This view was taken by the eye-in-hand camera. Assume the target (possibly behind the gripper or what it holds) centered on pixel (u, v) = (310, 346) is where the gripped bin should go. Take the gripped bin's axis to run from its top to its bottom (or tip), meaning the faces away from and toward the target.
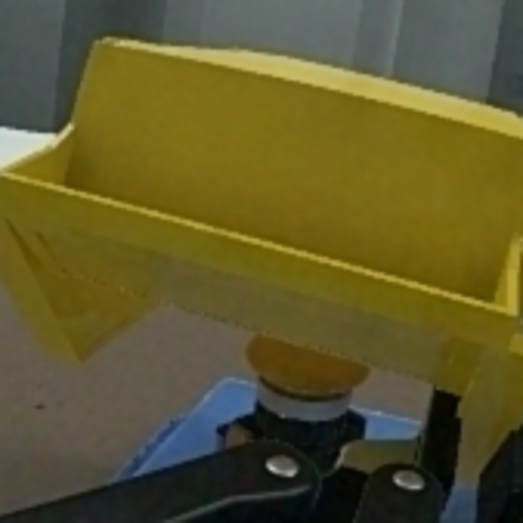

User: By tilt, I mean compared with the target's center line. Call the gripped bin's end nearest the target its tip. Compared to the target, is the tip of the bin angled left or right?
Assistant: Left.
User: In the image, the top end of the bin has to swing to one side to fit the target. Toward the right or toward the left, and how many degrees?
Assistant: Toward the left, 4°
